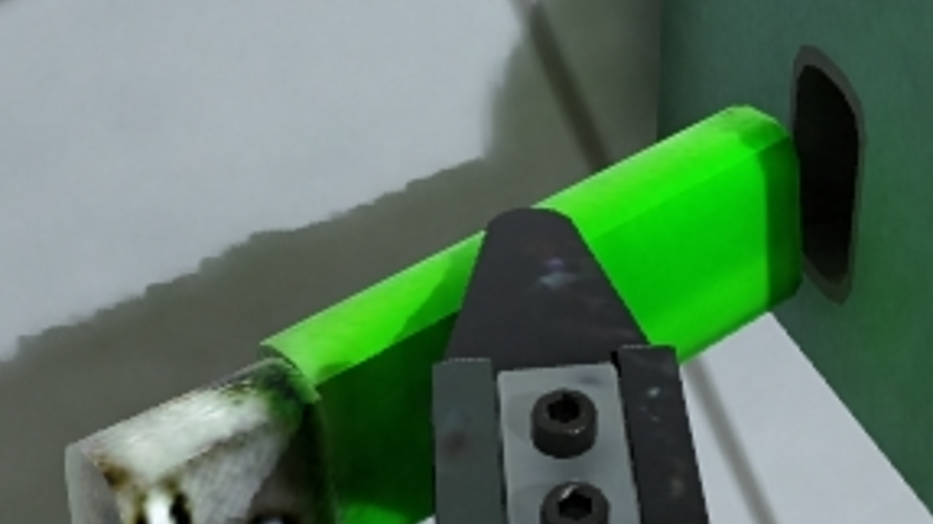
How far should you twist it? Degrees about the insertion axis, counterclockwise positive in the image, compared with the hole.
-6
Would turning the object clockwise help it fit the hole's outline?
Yes.
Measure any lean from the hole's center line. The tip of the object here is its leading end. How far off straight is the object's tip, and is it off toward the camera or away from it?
13°, away from the camera
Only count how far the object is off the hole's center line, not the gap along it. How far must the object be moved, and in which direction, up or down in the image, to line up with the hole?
1.3 mm up
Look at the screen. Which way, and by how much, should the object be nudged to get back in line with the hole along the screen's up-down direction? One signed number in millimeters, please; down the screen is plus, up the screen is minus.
-1.3 mm
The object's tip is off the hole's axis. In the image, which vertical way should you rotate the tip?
Down
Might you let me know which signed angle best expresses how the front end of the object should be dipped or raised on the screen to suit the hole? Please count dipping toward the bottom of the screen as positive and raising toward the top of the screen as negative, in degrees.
+11°
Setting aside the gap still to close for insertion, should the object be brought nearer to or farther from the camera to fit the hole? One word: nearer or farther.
nearer
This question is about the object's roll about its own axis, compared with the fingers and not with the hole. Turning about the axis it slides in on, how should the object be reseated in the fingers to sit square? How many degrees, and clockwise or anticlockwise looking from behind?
8 degrees clockwise
